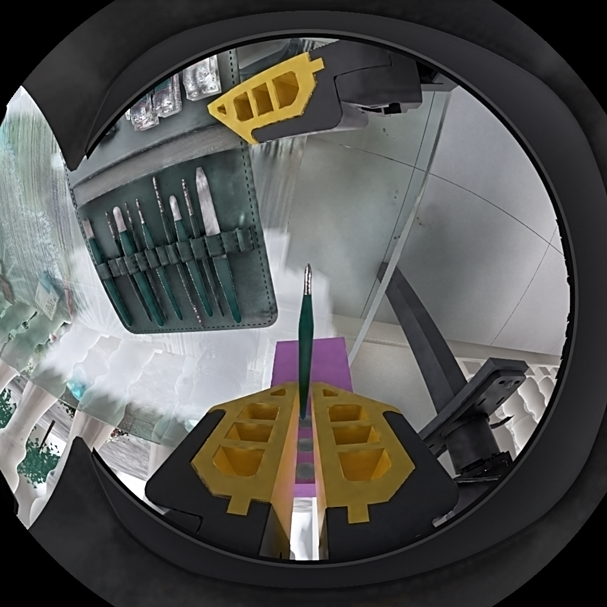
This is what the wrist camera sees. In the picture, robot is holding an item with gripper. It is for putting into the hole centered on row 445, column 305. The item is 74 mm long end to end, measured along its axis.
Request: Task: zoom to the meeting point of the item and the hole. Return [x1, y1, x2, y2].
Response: [250, 360, 360, 470]
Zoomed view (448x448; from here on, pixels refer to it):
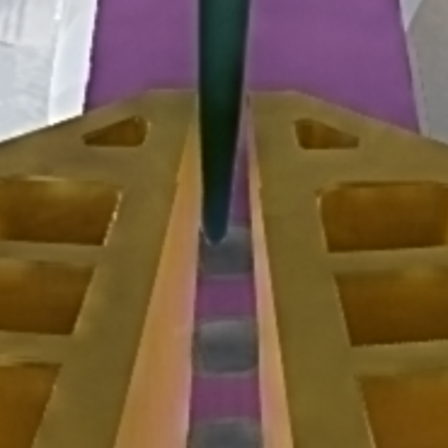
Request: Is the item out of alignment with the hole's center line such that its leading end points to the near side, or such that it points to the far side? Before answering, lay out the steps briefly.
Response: If it were straight, the item would be seen about 30° from end-on
It's seen about 33° from end-on
Its back end leans 33 - 30 = 3° to the far side, so its leading end points to the near side
Final answer: near side
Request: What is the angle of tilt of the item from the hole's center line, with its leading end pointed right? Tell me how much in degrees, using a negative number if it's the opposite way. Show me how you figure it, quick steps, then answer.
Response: Leading end at (214, 241)
30 mm back along its center line: (222, 65)
If it were straight, that would be at (179, 83)
The difference has a component of 45.6 px right
At about 10.99 px/mm, that's 45.6 / 10.99 = 4.1 mm
Its back end leans asin(4.1 / 30) = 8° that way, so its leading end points left
Final answer: -8
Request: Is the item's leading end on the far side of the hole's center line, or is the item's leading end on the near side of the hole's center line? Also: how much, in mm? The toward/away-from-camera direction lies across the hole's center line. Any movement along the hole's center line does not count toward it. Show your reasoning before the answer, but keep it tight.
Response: Leading end at (214, 241), hole at (227, 346)
Gap along the axis ≈ 16.0 mm
Pushed straight in, it lands at (228, 299)
Its miss has a component of 45.2 px to the far side
Scale that way ≈ 7.01 px/mm
Offset = 45.2 / 7.01 = 6.4 mm
Final answer: far side, 6.4 mm
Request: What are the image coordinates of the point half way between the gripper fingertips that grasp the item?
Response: (220, 127)
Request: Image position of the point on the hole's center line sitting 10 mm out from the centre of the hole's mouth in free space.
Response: (218, 313)
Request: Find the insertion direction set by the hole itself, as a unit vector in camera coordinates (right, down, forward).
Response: [0.10, 0.82, 0.56]
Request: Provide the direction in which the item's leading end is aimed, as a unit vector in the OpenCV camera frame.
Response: [-0.03, 0.86, 0.50]
